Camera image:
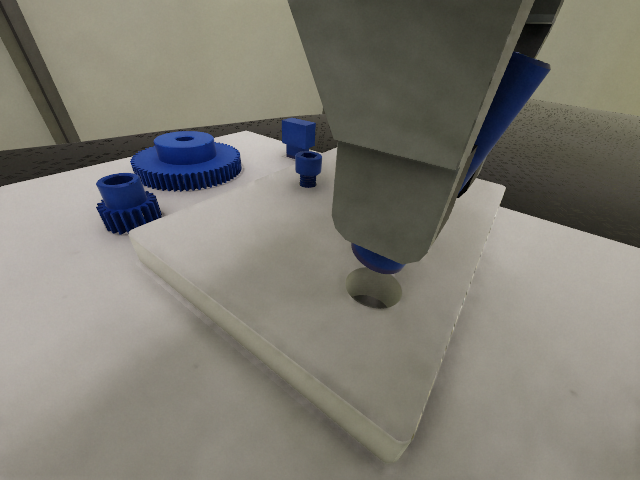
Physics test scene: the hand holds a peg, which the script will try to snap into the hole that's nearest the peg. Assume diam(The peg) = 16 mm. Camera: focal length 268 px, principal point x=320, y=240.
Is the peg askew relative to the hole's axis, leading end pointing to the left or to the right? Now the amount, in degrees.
Left, 13°
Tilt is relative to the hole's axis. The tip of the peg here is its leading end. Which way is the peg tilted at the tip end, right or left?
Left
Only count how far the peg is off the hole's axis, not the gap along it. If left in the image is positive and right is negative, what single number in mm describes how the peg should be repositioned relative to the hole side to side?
-1.1 mm
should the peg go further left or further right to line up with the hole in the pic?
further right
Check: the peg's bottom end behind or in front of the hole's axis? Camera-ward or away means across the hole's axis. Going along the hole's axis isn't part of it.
Behind
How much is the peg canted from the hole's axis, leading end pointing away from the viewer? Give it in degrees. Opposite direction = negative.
4
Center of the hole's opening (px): x=373, y=285
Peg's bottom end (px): x=377, y=252
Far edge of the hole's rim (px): x=377, y=268
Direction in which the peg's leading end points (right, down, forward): [-0.25, 0.69, 0.68]
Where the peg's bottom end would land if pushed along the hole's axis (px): x=370, y=281
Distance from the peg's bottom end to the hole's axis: 0.0018 m
